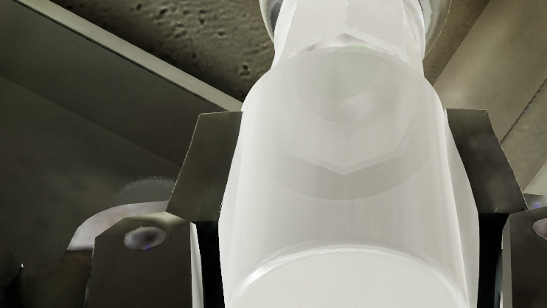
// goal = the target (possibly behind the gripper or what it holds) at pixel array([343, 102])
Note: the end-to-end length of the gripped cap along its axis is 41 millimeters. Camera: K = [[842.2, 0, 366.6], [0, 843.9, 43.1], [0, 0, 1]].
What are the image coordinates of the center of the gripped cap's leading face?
(342, 130)
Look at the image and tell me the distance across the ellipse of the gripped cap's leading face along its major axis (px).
205
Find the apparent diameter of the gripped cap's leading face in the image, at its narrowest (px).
157
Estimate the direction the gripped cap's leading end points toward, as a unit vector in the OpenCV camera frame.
[-0.04, -0.57, 0.82]
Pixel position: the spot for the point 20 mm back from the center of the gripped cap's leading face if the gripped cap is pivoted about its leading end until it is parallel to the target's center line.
(336, 192)
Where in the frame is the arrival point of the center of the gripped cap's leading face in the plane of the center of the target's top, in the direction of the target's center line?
(344, 110)
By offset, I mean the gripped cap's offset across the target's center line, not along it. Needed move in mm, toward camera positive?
1.6 mm
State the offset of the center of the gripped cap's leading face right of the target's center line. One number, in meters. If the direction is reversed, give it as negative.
0.0002
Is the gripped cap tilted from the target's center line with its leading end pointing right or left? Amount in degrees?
4° left
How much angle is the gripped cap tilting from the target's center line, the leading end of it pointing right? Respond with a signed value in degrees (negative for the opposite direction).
-4
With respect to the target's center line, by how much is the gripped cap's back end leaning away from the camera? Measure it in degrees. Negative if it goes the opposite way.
13
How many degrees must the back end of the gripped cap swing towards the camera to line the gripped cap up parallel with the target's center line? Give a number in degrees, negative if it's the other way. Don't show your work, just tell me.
13
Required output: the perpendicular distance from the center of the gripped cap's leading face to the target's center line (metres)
0.0017
